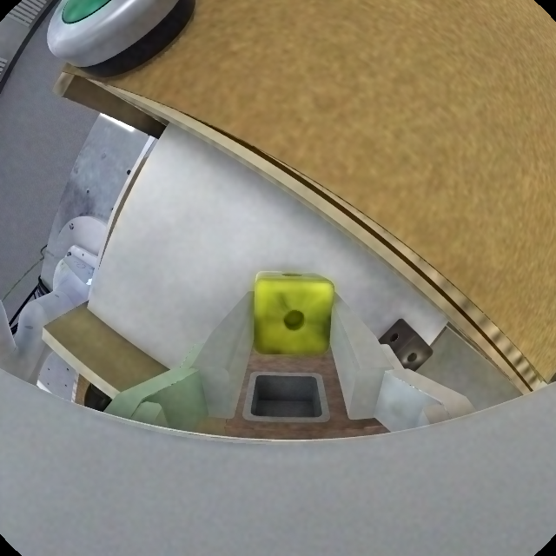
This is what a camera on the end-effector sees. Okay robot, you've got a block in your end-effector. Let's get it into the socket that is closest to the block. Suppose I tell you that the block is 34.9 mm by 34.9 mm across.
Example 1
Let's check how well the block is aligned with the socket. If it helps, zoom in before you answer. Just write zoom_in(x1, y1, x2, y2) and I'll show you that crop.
zoom_in(200, 230, 420, 450)
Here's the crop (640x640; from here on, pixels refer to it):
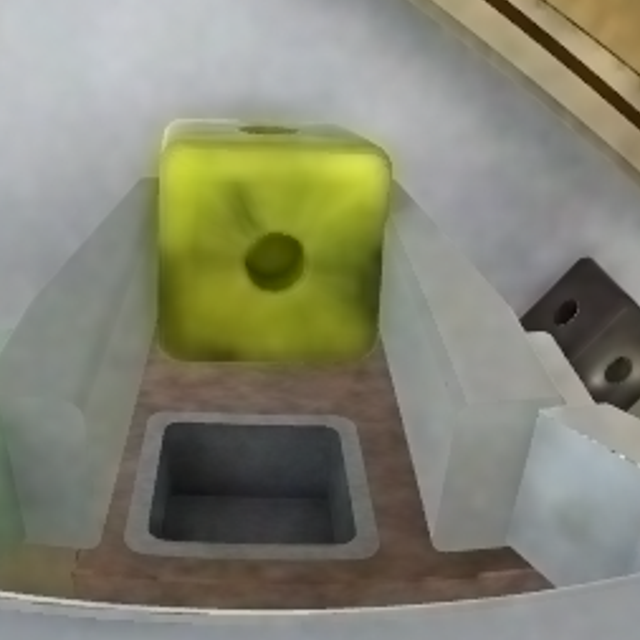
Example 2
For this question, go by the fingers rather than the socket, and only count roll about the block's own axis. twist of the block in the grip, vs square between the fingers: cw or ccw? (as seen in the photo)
ccw
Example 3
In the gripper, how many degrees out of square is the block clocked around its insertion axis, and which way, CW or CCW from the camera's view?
6° CCW
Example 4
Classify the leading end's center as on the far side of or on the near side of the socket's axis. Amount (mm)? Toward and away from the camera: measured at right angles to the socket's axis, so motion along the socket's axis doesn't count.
3.0 mm to the far side
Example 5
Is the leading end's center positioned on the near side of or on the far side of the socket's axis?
far side
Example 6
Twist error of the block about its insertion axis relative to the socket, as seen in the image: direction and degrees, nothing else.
counterclockwise 5°
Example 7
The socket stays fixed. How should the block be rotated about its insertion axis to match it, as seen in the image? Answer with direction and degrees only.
clockwise 5 degrees
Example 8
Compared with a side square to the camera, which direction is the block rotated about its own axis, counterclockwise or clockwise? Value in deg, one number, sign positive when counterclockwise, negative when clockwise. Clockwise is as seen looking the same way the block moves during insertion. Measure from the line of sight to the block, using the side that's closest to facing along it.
7
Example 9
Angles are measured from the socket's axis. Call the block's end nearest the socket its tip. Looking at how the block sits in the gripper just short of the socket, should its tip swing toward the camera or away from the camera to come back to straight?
Its tip should swing 6° away from the camera.
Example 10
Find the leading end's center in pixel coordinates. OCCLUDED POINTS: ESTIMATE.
x=258, y=328
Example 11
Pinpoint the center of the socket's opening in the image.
x=252, y=478
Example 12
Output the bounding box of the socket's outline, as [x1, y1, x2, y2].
[145, 420, 358, 544]
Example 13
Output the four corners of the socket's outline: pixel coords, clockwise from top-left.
x=165, y=420, x=338, y=425, x=358, y=544, x=145, y=539
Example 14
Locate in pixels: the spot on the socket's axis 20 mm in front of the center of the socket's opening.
x=256, y=394
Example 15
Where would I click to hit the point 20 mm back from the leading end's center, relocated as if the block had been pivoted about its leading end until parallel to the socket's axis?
x=263, y=222
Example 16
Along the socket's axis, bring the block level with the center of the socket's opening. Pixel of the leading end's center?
x=251, y=469
